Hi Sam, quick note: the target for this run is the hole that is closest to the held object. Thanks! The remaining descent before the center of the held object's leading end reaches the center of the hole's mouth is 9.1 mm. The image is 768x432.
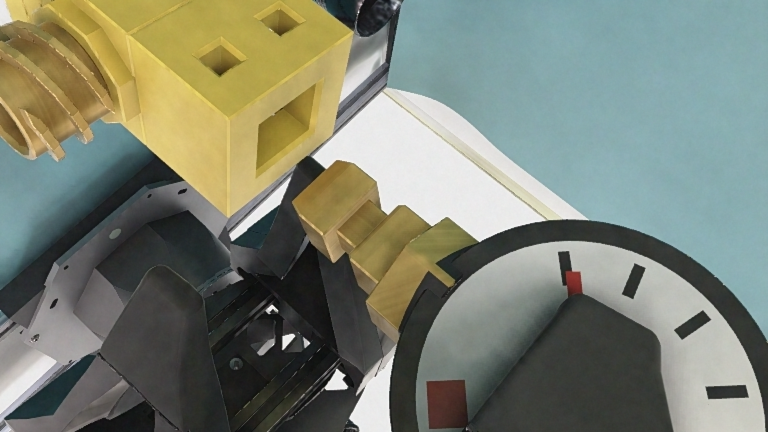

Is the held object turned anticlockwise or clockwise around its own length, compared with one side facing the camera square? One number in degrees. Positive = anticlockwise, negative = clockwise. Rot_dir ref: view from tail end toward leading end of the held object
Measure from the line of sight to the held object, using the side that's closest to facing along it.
-14
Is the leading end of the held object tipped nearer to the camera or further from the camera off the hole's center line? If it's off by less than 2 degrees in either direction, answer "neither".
Further
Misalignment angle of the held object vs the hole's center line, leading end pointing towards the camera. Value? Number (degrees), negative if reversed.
-7
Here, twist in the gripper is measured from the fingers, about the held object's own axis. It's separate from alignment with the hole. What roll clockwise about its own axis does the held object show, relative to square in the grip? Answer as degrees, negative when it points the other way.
-8
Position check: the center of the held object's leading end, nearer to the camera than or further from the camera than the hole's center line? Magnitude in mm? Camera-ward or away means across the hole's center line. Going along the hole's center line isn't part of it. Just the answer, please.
5 mm further
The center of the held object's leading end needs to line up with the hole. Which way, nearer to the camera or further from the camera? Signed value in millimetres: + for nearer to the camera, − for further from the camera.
5
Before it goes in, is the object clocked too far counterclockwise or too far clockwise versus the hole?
counterclockwise
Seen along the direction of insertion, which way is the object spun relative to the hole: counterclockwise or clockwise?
It's spun counterclockwise.
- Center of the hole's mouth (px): (289, 128)
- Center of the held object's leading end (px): (319, 193)
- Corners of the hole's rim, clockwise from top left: (261, 125), (321, 80), (312, 132), (257, 175)
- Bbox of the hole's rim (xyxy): [257, 80, 321, 175]
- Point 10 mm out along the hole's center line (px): (335, 167)
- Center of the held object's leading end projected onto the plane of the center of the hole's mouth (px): (278, 159)
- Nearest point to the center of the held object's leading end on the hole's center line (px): (331, 163)
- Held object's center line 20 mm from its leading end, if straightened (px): (412, 272)
